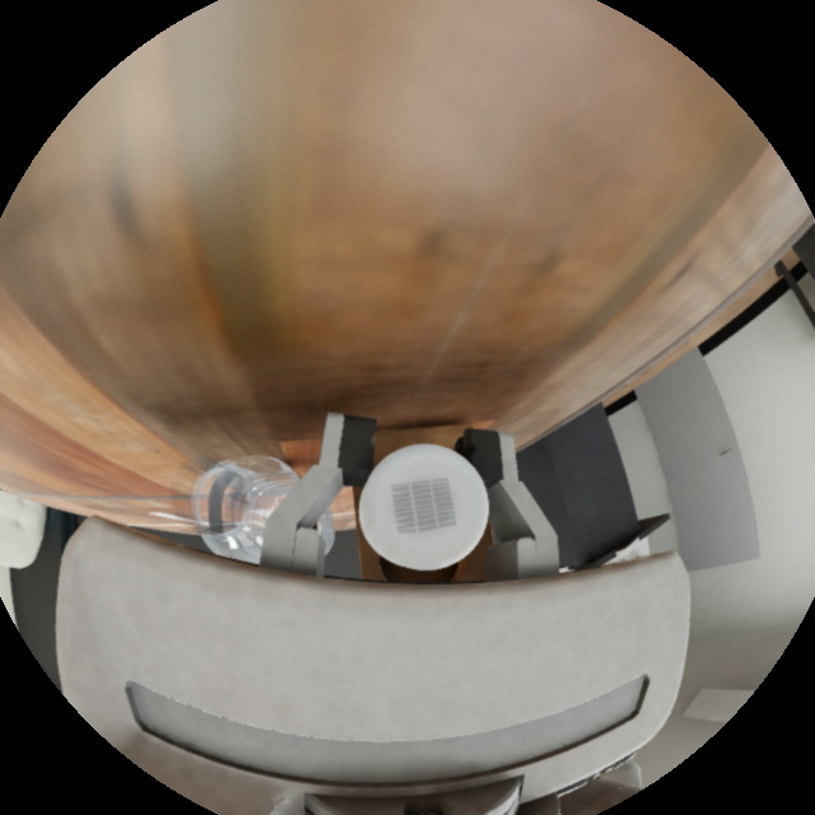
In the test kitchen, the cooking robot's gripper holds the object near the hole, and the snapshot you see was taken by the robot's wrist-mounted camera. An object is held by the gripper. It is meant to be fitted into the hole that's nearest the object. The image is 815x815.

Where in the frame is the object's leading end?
(415, 511)
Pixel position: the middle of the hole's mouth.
(423, 559)
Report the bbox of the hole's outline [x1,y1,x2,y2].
[379, 516, 466, 600]
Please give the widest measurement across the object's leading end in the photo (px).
109 px
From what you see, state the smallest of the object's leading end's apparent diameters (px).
107 px
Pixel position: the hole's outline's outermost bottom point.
(423, 601)
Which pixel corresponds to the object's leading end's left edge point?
(358, 510)
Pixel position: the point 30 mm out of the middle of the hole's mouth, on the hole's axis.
(438, 566)
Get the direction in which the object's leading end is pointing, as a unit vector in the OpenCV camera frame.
[-0.17, 0.41, 0.90]
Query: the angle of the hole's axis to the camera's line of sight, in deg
10°
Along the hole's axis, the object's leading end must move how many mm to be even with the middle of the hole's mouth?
Can't tell exactly when looking along the axis: probably 31 to 45 mm. A look from the side would settle it.
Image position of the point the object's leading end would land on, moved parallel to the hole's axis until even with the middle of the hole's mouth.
(404, 517)
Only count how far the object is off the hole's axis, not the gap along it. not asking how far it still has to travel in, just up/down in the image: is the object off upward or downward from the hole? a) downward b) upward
b
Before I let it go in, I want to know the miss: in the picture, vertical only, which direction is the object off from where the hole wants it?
Up
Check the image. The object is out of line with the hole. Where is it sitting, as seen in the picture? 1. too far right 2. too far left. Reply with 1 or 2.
2
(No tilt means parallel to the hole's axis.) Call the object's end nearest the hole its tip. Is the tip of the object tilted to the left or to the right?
The tip is tilted to the left.
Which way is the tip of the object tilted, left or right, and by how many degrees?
Left, 4 degrees
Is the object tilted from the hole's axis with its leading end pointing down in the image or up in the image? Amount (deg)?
Down, 1°
